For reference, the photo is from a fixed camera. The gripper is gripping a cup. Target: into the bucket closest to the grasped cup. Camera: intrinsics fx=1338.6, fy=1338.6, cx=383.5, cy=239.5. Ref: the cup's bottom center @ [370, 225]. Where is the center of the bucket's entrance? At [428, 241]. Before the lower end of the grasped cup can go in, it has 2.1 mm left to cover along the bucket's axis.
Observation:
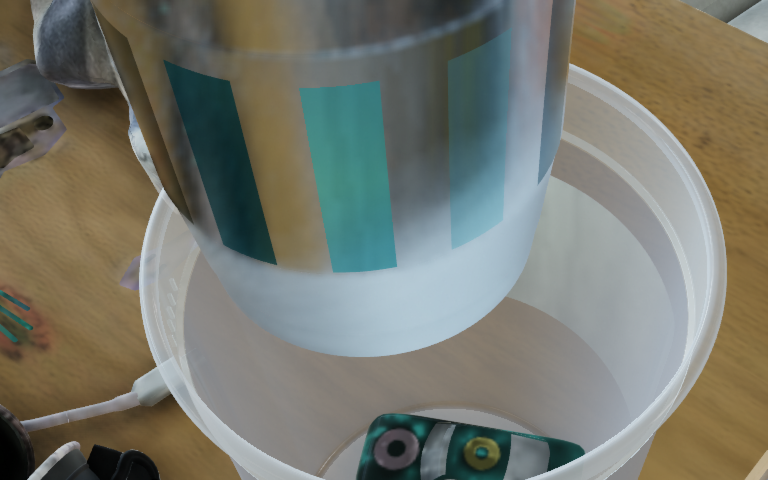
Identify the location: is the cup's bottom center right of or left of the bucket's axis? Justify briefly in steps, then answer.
Bottom at [370, 225], bucket at [428, 241]
Gap along the axis ≈ 2.1 mm
Pushed straight in, it lands at [371, 231]
Its miss has a component of 55.7 px left
Scale that way ≈ 5.02 px/mm
Offset = 55.7 / 5.02 = 11.1 mm
Final answer: Left
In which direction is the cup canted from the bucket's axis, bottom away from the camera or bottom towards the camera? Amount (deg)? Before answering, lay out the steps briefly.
Bottom at [370, 225]
50 mm back along its center line: [349, 42]
If it were straight, that would be at [348, 45]
The difference has a component of 2.8 px away from the camera
At about 4.18 px/mm, that's 2.8 / 4.18 = 0.7 mm
Its top leans asin(0.7 / 50) = 1° that way, so its bottom points towards the camera
Final answer: 1° towards
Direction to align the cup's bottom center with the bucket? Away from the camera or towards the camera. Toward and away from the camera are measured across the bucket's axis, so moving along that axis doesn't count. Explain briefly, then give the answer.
Bottom at [370, 225], bucket at [428, 241]
Gap along the axis ≈ 2.1 mm
Pushed straight in, it lands at [371, 231]
Its miss has a component of 14.7 px away from the camera
Scale that way ≈ 4.0 px/mm
Offset = 14.7 / 4.0 = 3.7 mm
Final answer: Towards
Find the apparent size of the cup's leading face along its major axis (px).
321
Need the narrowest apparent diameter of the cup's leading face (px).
249
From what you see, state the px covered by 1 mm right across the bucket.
5.0
